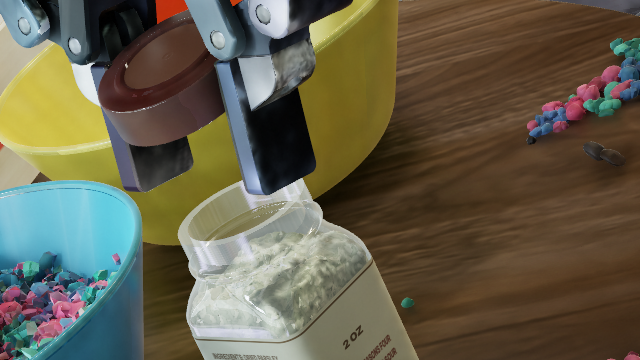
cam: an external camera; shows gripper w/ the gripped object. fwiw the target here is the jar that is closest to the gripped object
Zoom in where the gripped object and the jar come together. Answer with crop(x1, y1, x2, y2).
crop(20, 0, 320, 300)
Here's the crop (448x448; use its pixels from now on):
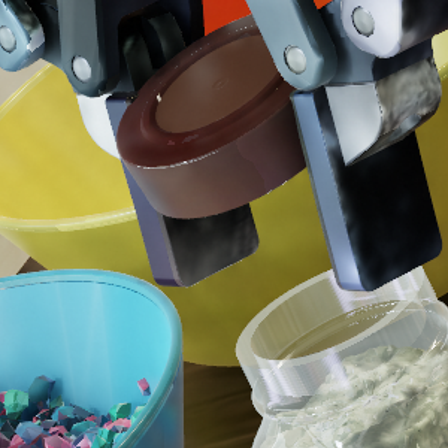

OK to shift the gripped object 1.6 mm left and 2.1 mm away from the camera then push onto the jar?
No. That move goes the wrong way. Swing the gripped object's top 7° right and 7° away from the camera, pivoting on its bottom. Move the gripped object 1.6 mm left and 2.1 mm towards the camera. Then slide it straight on.

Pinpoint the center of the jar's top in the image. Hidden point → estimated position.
(329, 311)

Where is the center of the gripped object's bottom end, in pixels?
(255, 136)

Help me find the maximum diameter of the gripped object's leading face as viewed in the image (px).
248 px

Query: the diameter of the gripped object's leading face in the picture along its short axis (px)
109 px

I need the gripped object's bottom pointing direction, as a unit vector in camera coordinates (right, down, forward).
[0.47, 0.73, 0.49]

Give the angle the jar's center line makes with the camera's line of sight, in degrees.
68°

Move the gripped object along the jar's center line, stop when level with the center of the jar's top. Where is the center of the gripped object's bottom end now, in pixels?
(335, 304)
